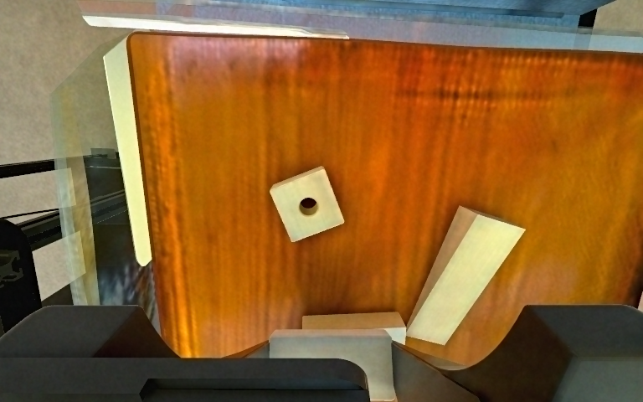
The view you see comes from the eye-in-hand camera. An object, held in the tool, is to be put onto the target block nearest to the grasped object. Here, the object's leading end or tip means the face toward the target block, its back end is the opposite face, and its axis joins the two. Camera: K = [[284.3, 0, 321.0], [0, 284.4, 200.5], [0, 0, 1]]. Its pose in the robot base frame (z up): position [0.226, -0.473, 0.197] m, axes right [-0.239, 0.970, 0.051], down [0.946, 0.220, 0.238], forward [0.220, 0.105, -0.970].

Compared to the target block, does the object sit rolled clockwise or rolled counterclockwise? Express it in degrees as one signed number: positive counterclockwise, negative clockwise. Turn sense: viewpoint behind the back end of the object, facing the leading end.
-1

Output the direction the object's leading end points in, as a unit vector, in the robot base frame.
[0.41, 0.17, -0.90]
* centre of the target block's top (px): (354, 350)

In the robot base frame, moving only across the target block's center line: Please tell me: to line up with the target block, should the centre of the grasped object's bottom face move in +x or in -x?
+x
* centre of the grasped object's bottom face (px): (330, 357)

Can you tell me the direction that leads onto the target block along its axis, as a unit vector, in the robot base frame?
[0.00, 0.00, -1.00]
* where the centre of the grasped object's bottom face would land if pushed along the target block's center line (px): (328, 341)

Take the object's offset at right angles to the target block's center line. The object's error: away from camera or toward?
Toward the camera.
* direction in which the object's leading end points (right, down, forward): [0.02, 0.21, 0.98]

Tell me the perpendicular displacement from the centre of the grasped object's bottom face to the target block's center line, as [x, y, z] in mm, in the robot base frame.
[3.3, 16.6, 0.0]

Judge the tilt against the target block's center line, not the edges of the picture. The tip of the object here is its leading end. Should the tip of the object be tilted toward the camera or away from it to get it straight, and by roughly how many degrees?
Toward the camera, 26°
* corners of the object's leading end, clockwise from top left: (274, 329), (386, 328), (389, 387), (272, 387)
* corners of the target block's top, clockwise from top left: (301, 331), (407, 326), (404, 369), (302, 374)
